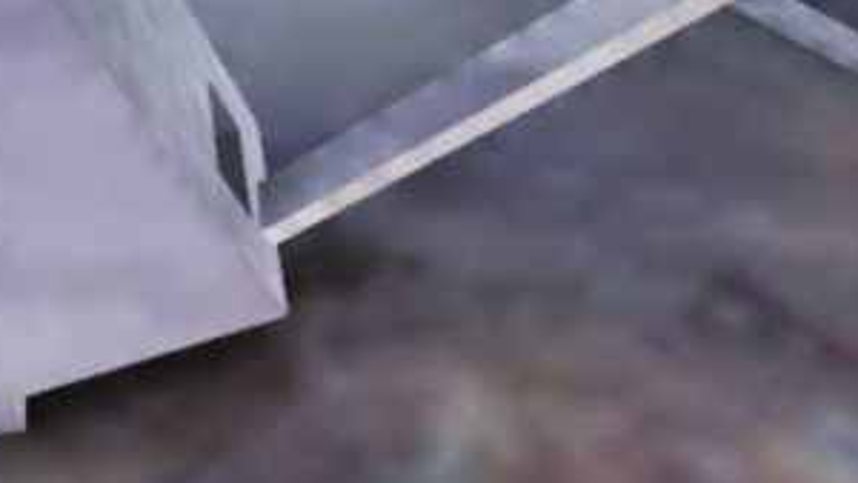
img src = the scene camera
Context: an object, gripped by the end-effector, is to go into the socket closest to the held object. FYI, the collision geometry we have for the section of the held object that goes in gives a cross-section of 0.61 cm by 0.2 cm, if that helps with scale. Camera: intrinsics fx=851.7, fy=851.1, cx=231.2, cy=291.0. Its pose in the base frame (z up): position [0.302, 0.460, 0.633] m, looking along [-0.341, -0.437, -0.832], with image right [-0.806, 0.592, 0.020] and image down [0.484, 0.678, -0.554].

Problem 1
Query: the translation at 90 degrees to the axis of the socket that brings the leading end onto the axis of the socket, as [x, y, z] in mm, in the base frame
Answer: [-4.9, -7.8, -0.5]
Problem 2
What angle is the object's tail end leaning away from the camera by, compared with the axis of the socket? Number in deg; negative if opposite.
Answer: -10.0
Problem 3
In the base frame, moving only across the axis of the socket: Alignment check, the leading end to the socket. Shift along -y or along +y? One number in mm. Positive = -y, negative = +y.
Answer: 8
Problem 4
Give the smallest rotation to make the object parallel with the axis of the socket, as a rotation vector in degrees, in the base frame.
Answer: [-7, -12, 0]
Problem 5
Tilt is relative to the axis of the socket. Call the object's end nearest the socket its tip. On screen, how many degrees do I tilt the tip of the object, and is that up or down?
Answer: 9.1°, up
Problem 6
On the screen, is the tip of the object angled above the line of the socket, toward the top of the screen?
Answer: No
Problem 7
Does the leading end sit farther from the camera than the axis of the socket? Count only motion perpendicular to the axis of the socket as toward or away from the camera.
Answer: No
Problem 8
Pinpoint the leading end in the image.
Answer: (265, 213)
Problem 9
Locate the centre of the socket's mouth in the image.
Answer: (229, 148)
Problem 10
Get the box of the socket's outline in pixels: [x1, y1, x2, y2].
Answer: [206, 76, 252, 221]
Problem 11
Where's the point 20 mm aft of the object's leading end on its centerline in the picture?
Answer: (484, 94)
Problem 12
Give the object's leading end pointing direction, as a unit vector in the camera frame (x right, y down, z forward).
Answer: [-0.80, 0.40, 0.45]
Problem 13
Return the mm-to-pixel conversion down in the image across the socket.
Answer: 10.9
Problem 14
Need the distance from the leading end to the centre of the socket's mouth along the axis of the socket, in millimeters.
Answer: 3 mm
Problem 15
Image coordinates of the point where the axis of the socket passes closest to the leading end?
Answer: (255, 138)
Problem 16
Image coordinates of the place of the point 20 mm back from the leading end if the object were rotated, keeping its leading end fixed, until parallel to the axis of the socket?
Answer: (500, 131)
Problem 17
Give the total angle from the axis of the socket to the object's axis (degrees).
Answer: 13.4 deg
